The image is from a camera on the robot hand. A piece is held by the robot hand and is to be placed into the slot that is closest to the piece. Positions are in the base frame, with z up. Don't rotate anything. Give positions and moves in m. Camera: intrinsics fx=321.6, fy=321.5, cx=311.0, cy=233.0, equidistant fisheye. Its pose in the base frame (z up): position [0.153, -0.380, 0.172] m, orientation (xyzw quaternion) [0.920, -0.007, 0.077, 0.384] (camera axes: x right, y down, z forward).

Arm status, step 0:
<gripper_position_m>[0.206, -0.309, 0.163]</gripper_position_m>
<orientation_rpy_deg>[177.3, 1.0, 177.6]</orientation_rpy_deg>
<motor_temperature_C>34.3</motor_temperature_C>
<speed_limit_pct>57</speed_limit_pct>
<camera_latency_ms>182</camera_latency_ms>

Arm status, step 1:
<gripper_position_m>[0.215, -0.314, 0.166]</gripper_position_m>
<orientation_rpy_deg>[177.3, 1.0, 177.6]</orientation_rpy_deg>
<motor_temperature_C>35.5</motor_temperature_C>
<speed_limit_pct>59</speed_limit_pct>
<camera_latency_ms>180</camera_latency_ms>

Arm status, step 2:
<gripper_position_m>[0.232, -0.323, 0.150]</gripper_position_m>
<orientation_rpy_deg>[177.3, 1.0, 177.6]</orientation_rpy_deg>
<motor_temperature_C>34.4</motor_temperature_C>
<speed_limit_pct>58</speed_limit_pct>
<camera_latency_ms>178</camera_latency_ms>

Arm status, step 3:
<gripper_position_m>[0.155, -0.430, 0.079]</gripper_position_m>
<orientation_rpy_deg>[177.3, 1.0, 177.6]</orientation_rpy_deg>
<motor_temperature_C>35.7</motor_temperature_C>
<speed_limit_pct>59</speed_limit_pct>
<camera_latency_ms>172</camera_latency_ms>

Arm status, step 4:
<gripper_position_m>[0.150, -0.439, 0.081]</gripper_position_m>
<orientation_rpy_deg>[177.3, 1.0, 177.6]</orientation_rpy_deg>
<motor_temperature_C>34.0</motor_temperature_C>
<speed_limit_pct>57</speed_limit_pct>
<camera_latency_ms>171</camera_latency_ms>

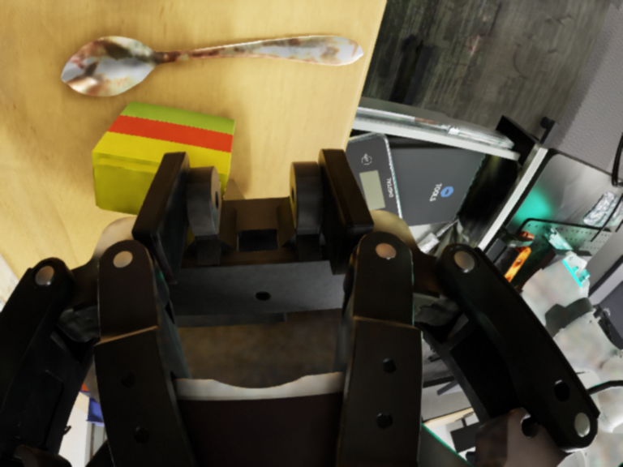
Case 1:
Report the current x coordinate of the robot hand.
0.150 m
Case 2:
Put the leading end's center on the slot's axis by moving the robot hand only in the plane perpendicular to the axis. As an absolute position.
[0.120, -0.439, 0.078]
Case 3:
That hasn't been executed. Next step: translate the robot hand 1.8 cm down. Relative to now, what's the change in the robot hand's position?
[0.000, 0.000, -0.018]
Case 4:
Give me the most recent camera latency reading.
171 ms
